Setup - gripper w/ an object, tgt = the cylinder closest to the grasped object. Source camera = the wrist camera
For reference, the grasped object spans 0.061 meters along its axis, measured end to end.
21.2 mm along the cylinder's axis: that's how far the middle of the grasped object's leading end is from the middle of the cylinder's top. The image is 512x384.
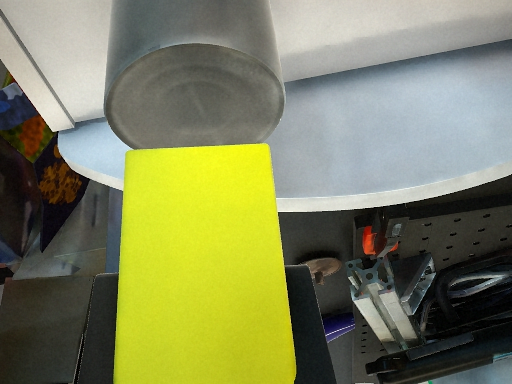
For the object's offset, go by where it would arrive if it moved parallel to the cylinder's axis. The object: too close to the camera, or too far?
Too far

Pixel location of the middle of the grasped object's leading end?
(201, 185)

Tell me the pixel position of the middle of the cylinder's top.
(196, 110)

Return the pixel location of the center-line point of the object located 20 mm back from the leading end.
(204, 265)

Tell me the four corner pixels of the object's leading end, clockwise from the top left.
(124, 148), (269, 141), (264, 216), (143, 223)

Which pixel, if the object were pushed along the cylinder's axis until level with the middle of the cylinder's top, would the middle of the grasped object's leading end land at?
(197, 115)

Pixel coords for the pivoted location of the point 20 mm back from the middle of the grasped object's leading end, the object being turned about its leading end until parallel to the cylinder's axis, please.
(205, 264)

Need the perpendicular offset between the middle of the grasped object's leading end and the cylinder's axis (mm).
2 mm
